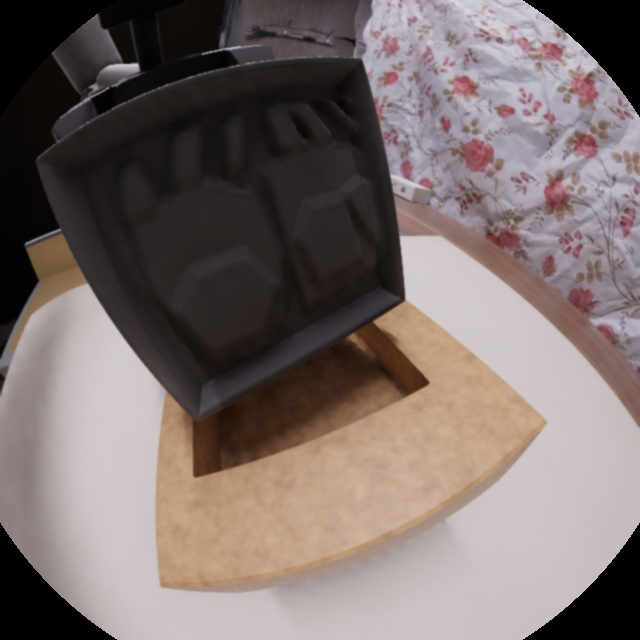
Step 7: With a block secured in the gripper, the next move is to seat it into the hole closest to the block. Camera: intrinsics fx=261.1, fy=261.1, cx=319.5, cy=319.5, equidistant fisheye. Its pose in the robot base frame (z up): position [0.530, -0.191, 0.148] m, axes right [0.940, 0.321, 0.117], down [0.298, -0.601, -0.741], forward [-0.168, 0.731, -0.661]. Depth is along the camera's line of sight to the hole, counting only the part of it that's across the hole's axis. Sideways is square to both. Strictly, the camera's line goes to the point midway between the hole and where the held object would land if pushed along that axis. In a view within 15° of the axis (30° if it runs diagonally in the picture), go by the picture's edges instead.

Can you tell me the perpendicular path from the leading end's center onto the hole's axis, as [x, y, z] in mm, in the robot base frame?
[3.6, -6.5, 1.3]

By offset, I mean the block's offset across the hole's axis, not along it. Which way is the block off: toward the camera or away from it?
Away from the camera, 7.4 mm.

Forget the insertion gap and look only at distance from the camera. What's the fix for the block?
Move it toward the camera.

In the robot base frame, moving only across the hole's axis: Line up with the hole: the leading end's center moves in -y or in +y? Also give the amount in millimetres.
6.5 mm -y

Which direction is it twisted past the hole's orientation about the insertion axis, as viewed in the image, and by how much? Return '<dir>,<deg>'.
counterclockwise,11

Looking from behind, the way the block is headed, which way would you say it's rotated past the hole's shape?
Counterclockwise.

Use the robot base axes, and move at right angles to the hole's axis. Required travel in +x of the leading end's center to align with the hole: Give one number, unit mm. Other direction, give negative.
+3.6

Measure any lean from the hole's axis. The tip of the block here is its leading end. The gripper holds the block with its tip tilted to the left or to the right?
The tip is tilted to the right.

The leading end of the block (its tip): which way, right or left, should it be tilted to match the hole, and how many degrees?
Left, 2°

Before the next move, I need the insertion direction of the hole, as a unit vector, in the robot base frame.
[0.35, 0.00, -0.94]

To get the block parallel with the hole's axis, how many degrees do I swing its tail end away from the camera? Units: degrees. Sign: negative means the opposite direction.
+1

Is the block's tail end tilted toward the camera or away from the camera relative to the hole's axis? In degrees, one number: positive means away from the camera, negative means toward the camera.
-1
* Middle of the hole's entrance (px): (282, 357)
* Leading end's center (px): (267, 309)
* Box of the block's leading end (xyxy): [181, 252, 406, 424]
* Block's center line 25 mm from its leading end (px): (233, 227)
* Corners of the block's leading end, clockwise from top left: (181, 315), (306, 252), (406, 301), (197, 424)
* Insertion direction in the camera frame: [0.22, 0.80, 0.56]
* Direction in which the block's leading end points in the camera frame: [0.24, 0.78, 0.58]
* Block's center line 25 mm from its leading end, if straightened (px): (236, 225)
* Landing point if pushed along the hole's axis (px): (280, 341)
